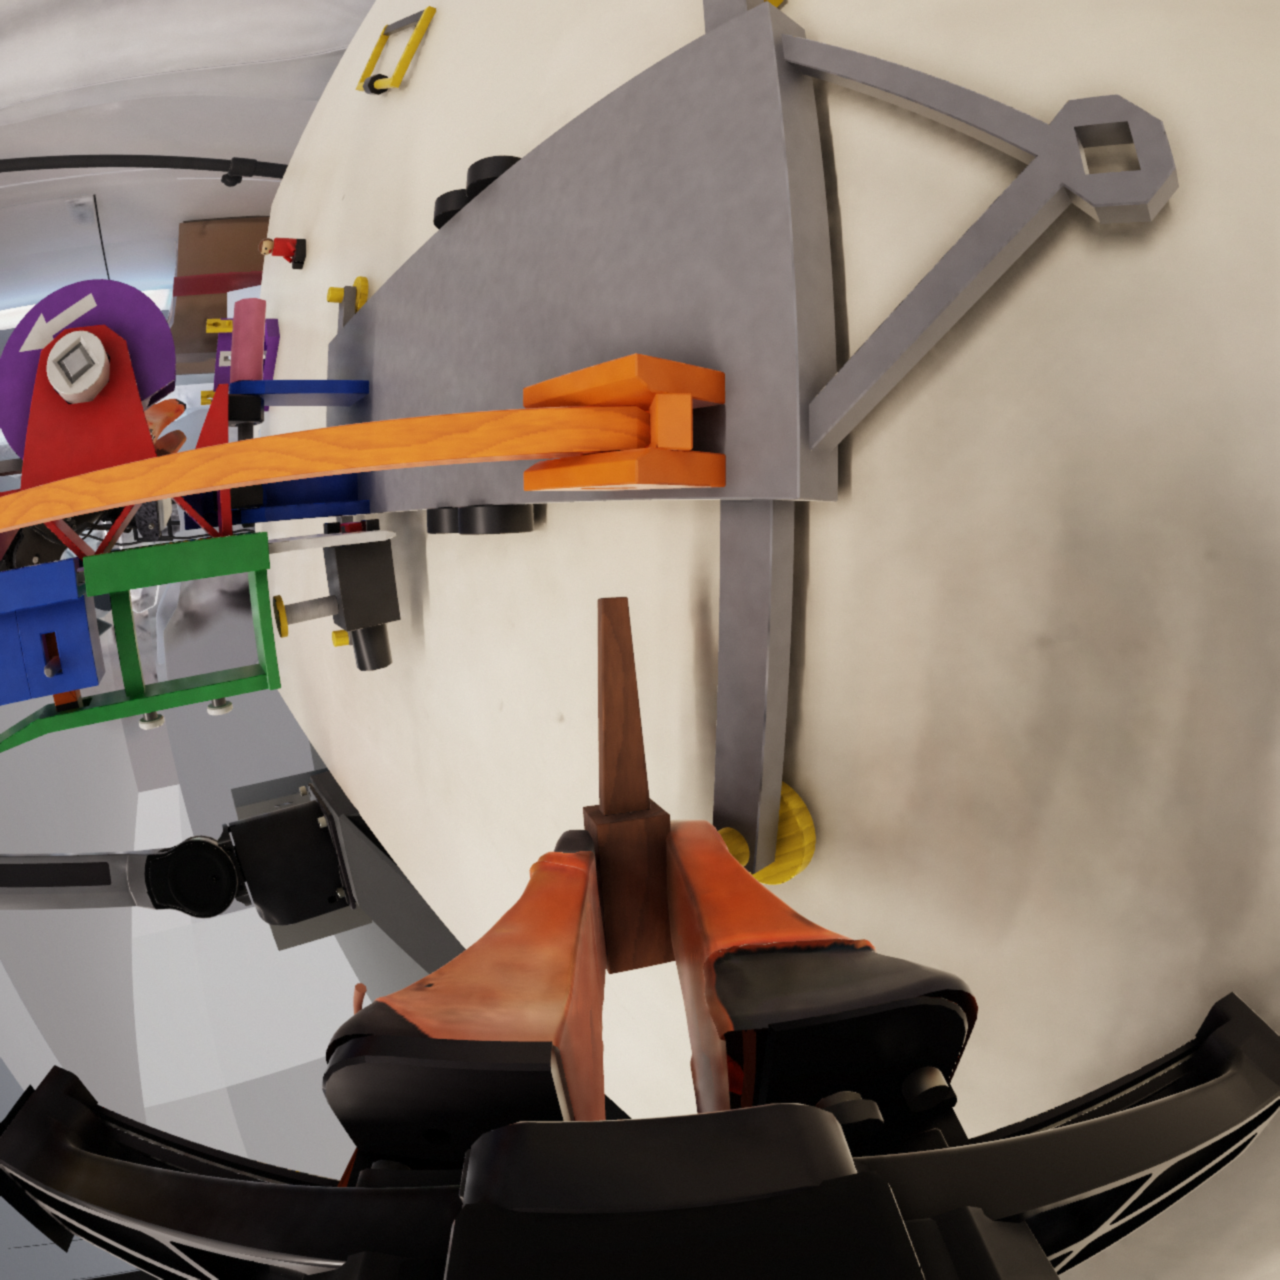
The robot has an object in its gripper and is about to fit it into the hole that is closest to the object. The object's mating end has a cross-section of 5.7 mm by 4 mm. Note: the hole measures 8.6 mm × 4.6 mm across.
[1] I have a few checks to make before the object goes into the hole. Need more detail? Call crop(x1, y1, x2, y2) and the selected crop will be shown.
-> crop(470, 460, 800, 790)
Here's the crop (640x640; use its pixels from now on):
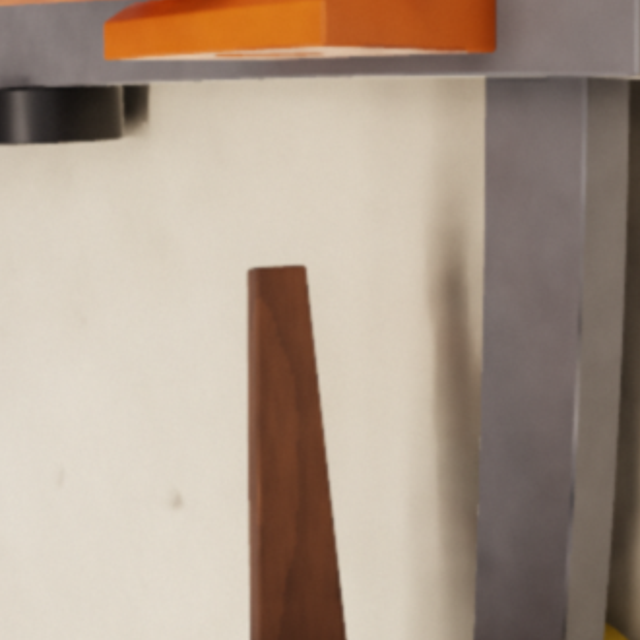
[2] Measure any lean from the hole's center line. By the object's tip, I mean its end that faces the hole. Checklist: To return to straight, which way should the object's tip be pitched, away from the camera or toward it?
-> The tip should be pitched 10° toward the camera.
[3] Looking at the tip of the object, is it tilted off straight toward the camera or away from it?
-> Away
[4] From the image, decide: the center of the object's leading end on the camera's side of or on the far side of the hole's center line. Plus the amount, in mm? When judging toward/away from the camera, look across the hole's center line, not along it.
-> Unclear from this view: probably between 18.0 mm to the camera's side and 6.0 mm to the far side. I'd look again from closer, or from another side.
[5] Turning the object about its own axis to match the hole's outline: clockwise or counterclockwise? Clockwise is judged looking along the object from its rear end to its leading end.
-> Counterclockwise
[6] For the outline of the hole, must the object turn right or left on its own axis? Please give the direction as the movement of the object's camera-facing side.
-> Left
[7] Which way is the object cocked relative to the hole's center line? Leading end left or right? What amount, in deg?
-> 1° left
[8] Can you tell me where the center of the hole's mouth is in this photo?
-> (267, 53)
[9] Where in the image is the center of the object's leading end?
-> (276, 266)
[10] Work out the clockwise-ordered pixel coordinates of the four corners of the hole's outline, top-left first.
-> (218, 54), (316, 51), (314, 52), (220, 55)
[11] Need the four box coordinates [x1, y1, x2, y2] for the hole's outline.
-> [218, 51, 316, 55]
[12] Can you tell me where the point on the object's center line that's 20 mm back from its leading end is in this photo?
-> (288, 478)
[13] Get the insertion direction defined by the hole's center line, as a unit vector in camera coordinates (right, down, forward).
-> [-0.03, -0.98, -0.21]
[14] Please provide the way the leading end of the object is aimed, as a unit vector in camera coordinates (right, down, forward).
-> [-0.05, -1.00, -0.04]
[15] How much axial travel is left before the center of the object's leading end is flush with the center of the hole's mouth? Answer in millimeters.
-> 19.9 mm
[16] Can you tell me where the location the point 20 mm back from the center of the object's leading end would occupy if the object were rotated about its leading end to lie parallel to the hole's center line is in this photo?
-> (283, 470)
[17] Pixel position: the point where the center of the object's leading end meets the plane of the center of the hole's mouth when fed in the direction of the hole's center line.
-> (269, 53)
